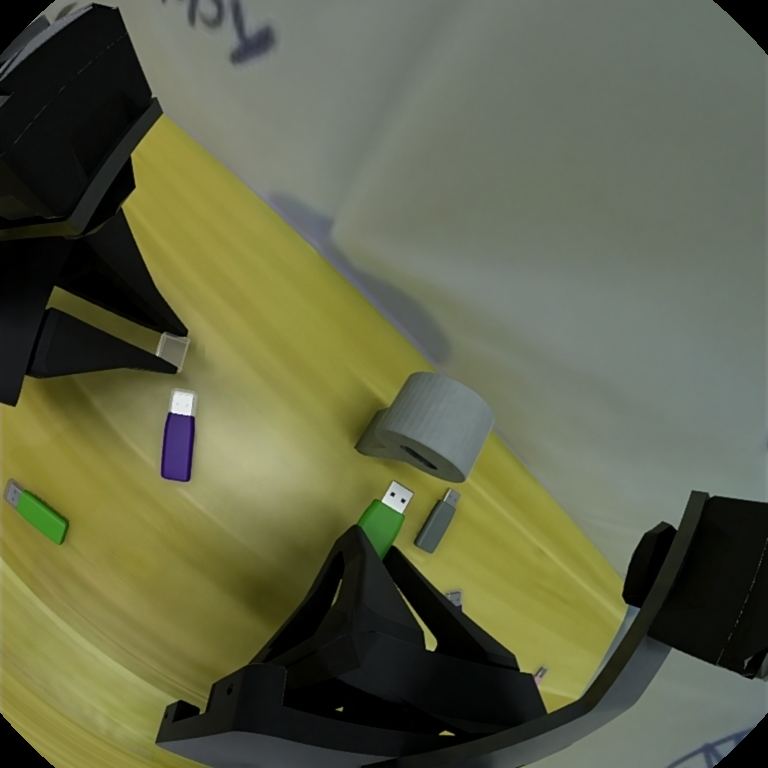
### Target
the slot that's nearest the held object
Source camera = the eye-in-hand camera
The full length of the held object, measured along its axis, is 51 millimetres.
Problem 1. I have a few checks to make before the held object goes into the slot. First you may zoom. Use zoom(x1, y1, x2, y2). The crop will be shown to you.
zoom(320, 400, 490, 570)
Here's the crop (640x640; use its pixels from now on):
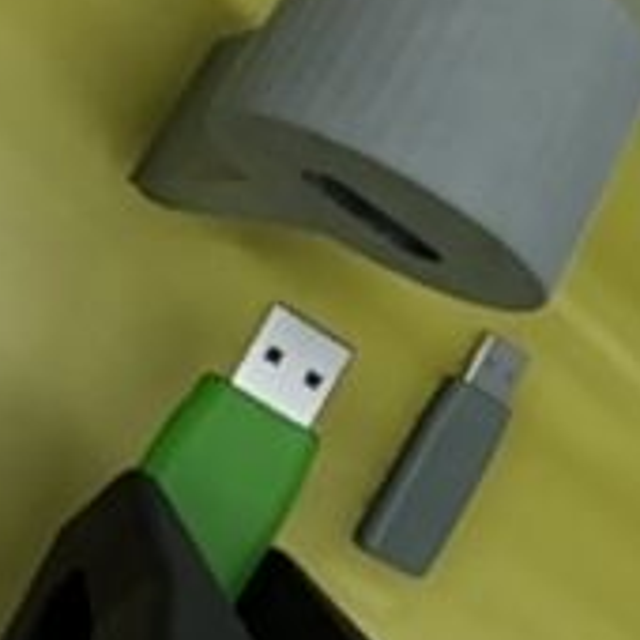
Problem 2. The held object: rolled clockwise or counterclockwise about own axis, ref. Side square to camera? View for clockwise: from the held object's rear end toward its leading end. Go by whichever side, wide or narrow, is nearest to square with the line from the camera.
clockwise
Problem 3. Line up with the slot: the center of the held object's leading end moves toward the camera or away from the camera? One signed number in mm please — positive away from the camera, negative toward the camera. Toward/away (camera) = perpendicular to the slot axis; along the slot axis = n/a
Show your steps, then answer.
Leading end at (312,324), slot at (373,217)
Gap along the axis ≈ 14.3 mm
Pushed straight in, it lands at (369,225)
Its miss has a component of 8.7 px away from the camera
Scale that way ≈ 1.88 px/mm
Offset = 8.7 / 1.88 = 4.6 mm
=> -4.6
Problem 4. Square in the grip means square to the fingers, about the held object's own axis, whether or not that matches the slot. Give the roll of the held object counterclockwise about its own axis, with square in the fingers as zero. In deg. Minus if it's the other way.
9
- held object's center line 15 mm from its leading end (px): (249,429)
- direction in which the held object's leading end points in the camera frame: [0.51, -0.78, 0.37]
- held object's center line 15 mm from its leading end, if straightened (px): (249,430)
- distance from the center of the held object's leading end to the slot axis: 4.7 mm
